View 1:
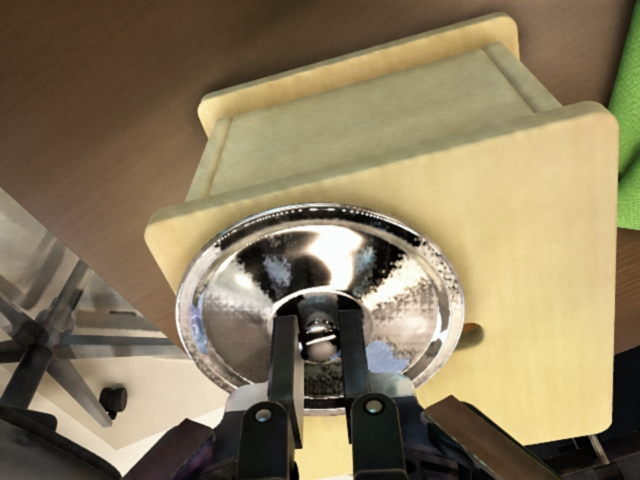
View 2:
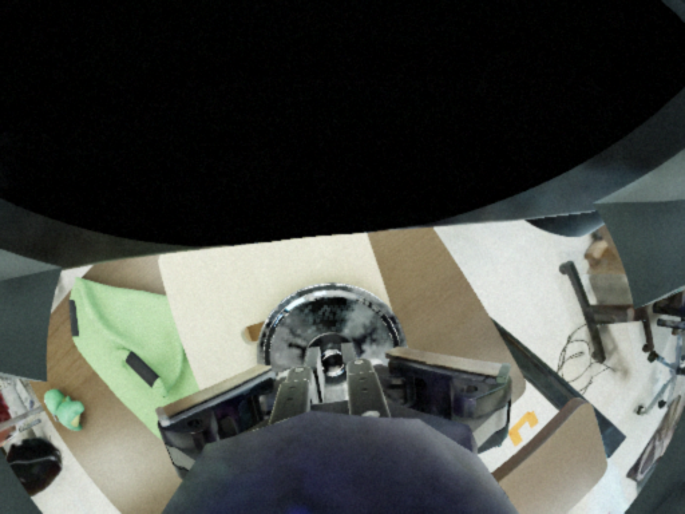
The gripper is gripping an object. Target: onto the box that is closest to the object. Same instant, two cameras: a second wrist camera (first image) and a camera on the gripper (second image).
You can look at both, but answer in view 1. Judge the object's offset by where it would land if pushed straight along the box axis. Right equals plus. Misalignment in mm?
-30.5 mm
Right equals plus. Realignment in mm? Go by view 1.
30.5 mm
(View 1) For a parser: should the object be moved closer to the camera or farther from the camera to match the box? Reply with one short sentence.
It should be moved farther from the camera.
